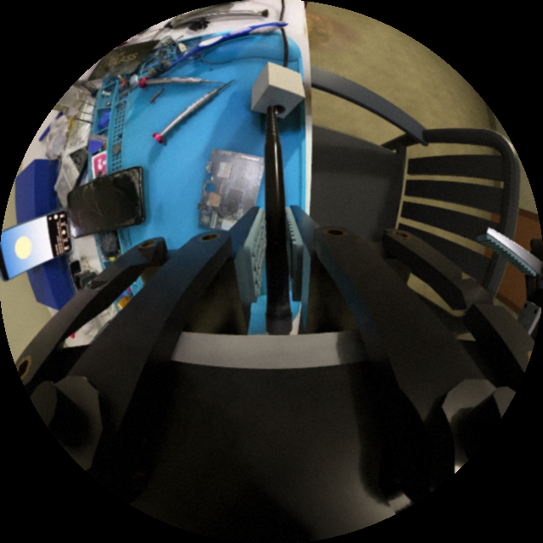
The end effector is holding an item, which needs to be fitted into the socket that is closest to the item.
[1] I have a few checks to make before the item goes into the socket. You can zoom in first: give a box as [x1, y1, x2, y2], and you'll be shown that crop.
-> [220, 60, 320, 160]
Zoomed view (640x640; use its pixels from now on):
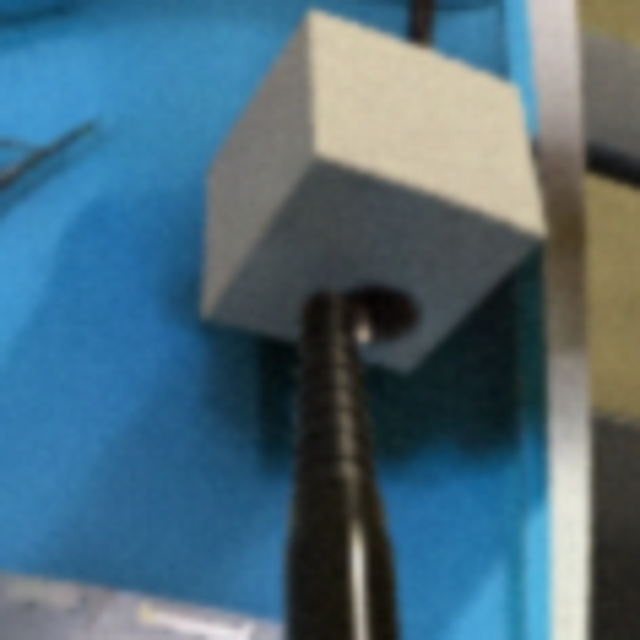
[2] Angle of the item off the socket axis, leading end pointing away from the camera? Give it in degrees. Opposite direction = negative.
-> +4
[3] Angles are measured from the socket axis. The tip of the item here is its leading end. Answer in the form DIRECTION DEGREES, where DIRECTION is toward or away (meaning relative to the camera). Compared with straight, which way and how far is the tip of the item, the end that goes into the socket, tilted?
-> away 4
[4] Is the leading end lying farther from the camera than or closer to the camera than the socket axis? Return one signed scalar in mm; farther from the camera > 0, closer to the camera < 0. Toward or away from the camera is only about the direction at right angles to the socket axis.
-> -6
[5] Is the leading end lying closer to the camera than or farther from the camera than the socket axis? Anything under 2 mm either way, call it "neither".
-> closer
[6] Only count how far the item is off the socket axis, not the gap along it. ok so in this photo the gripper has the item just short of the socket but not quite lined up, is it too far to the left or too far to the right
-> too far to the left
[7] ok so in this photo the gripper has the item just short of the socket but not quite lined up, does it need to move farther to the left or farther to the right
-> farther to the right
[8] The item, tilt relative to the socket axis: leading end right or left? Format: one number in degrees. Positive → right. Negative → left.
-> -1
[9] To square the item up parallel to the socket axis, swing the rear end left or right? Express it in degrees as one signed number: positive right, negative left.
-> -1
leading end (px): (325, 303)
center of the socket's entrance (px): (374, 315)
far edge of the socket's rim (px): (374, 341)
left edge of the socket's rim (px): (330, 316)
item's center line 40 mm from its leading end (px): (337, 532)
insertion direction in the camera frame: [-0.02, -0.99, -0.10]
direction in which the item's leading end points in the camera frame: [-0.03, -1.00, -0.03]
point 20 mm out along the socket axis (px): (380, 422)
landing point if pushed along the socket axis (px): (325, 285)
